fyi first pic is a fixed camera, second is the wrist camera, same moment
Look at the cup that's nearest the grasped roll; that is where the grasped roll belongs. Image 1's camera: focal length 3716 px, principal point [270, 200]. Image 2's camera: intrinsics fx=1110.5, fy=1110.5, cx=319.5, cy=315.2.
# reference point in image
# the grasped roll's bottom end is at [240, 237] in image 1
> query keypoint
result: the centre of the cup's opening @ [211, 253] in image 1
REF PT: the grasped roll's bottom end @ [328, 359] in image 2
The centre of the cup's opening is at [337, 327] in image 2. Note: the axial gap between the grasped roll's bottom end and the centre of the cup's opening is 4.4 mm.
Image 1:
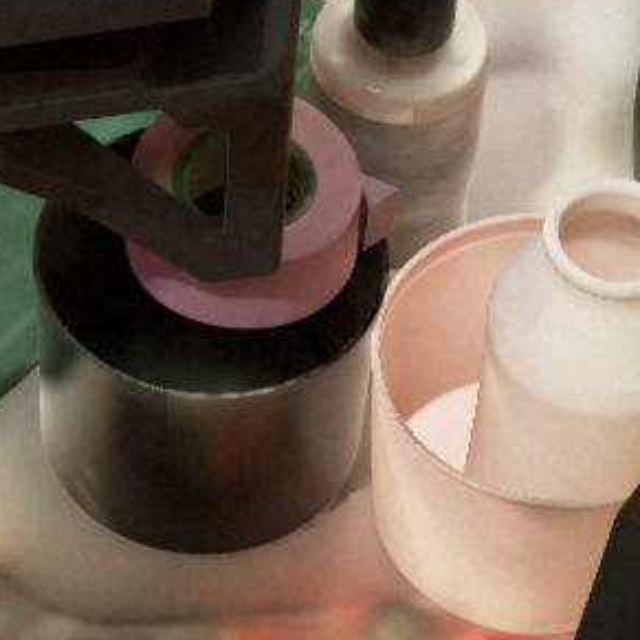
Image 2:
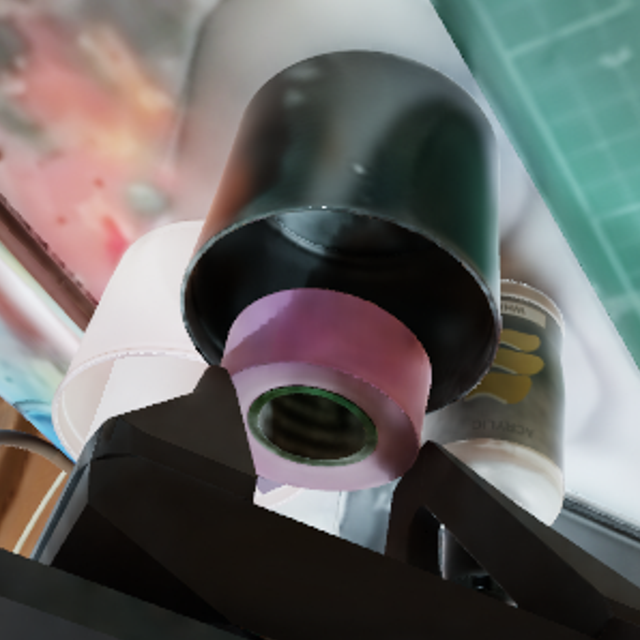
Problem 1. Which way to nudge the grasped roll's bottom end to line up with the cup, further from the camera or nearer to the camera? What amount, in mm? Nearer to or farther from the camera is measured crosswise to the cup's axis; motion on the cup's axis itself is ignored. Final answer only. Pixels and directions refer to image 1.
1 mm nearer
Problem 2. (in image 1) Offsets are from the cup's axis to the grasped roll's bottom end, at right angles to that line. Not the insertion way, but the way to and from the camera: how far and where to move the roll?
1 mm closer to the camera
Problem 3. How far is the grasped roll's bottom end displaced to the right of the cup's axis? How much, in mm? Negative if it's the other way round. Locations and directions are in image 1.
+5
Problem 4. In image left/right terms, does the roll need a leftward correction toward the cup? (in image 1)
Yes
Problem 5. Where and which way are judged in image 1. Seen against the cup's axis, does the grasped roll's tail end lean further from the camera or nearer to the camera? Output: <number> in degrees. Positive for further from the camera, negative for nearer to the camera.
-1
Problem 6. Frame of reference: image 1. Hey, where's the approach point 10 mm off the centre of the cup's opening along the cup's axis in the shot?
[213, 219]
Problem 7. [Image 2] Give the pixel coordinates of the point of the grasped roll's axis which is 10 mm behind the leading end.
[319, 398]
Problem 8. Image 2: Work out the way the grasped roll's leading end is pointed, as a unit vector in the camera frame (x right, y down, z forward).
[0.17, -0.74, 0.66]
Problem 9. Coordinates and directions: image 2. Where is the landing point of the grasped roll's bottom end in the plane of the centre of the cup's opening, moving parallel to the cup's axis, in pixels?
[331, 343]
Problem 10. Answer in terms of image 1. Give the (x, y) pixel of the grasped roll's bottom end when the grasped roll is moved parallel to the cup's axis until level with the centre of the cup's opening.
[239, 252]
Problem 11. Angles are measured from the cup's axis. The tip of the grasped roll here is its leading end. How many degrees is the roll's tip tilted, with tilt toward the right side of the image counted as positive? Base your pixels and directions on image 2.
2°
